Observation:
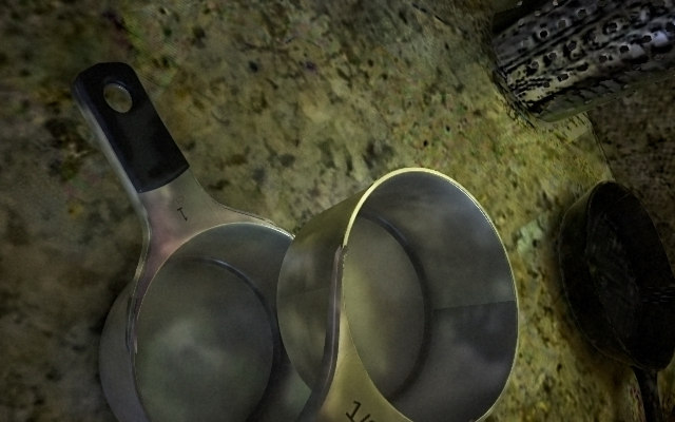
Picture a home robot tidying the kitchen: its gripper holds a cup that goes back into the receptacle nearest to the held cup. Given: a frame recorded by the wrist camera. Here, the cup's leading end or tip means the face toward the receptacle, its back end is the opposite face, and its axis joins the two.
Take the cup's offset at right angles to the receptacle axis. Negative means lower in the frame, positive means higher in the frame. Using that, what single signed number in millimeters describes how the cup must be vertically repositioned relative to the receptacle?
-6.1 mm

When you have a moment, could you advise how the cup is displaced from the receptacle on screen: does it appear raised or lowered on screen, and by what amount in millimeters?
Raised, 6.1 mm

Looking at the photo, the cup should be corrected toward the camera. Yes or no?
Yes
